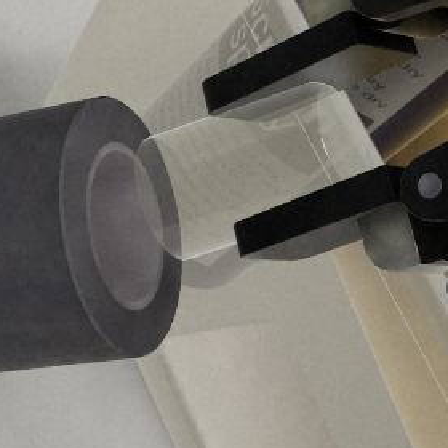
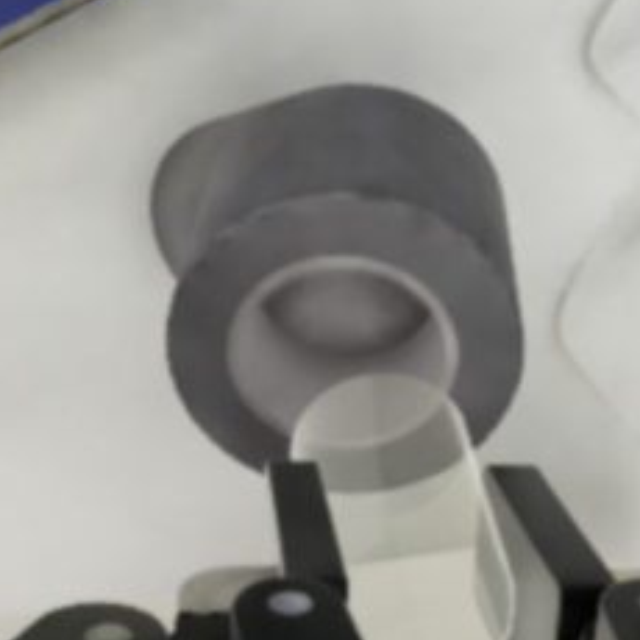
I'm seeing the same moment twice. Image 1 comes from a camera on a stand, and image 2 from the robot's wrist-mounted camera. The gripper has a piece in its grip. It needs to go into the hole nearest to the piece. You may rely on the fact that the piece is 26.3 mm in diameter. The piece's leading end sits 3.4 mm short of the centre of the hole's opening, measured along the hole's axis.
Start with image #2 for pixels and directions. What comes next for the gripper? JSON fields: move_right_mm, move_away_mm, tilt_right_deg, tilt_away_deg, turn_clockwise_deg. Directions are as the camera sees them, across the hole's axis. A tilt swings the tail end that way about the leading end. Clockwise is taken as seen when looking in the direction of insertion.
{"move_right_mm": -6.3, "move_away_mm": -13.8, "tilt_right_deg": -8, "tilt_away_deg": 3, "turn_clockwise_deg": 0}
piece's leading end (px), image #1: [168, 198]
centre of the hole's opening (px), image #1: [126, 226]
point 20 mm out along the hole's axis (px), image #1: [219, 211]
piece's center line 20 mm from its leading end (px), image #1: [255, 169]
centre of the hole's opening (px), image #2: [340, 357]
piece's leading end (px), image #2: [378, 448]
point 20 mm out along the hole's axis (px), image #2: [334, 438]
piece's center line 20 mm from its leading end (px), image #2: [397, 531]
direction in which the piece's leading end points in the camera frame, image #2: [0.00, -0.50, 0.86]
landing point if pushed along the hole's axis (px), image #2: [379, 435]
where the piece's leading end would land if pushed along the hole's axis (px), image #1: [153, 200]

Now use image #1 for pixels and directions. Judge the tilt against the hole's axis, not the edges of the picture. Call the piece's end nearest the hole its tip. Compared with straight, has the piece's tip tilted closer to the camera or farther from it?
Farther from the camera.

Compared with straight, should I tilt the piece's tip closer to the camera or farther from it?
Closer to the camera.

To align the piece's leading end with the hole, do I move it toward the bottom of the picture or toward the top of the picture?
down

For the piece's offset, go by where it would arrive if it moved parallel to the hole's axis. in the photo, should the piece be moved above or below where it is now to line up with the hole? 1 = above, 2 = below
2
